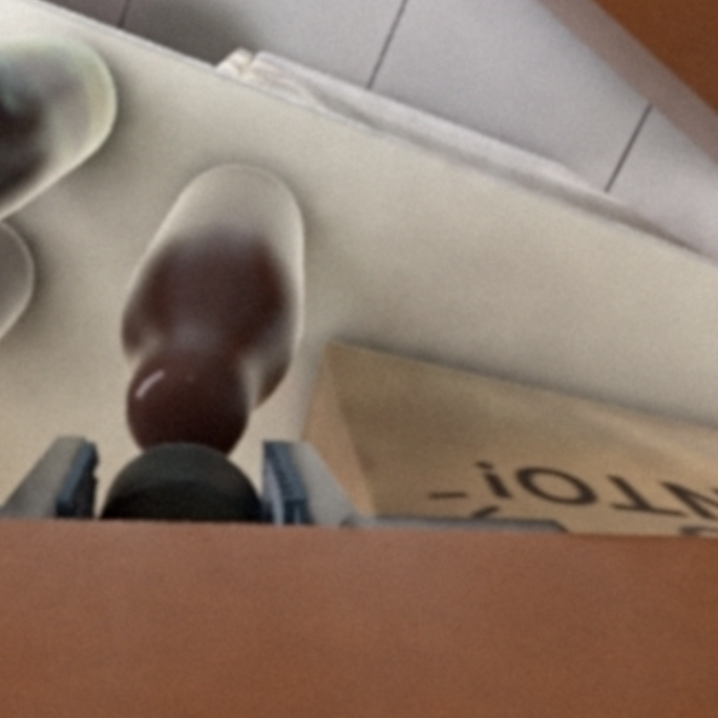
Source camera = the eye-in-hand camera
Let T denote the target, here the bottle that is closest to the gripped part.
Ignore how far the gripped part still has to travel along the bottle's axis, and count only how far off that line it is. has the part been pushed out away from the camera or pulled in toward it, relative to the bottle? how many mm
pushed out away from the camera, 11.8 mm
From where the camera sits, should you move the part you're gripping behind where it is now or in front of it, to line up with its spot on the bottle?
In front
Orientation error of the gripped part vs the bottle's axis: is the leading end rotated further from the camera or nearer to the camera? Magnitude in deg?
Further, 1.1°
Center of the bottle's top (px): (183, 424)
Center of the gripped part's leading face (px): (184, 517)
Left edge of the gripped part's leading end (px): (105, 497)
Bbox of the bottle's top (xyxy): [132, 376, 234, 470]
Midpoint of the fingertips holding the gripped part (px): (181, 500)
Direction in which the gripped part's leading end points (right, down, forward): [0.11, -0.23, 0.97]
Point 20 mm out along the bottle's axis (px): (170, 471)
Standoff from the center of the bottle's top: 14.5 mm
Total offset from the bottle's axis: 12.7 mm
